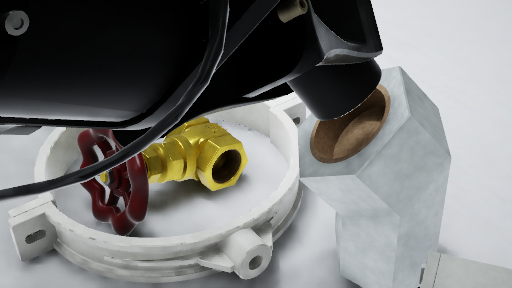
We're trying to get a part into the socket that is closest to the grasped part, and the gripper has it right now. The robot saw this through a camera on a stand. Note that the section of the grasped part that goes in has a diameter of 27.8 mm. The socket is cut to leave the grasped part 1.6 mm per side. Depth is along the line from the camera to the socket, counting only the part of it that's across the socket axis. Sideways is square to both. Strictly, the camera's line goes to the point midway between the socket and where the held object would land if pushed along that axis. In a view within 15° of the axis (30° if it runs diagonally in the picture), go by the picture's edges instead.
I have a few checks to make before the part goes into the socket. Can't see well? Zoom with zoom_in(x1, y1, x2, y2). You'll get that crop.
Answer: zoom_in(280, 50, 470, 240)
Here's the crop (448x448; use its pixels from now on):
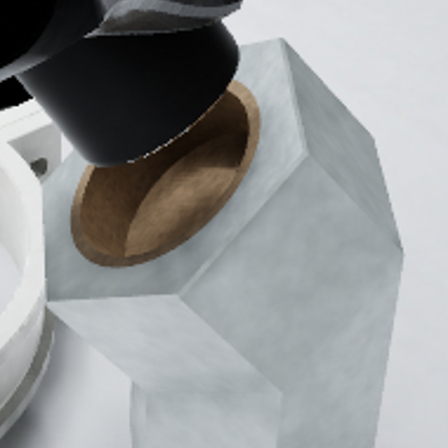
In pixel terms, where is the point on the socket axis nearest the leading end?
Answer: [122, 131]
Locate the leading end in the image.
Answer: [162, 104]
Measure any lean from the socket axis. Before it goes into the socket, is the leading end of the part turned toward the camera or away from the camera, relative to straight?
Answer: toward
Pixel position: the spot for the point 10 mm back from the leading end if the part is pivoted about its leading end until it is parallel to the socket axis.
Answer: [120, 62]
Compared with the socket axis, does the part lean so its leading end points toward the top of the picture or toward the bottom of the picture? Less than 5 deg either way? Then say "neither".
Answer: down
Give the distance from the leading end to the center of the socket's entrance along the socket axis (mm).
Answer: 10
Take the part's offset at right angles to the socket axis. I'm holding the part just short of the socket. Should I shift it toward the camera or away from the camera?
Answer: I should shift it away from the camera.
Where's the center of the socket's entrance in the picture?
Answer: [162, 170]
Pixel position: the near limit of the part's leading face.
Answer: [193, 130]
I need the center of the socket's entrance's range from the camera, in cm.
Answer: 26.4 cm
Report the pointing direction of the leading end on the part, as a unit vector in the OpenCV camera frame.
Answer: [0.60, 0.71, 0.37]
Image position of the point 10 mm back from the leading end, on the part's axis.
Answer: [123, 53]
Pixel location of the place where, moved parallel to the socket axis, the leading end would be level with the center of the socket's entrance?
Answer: [201, 144]
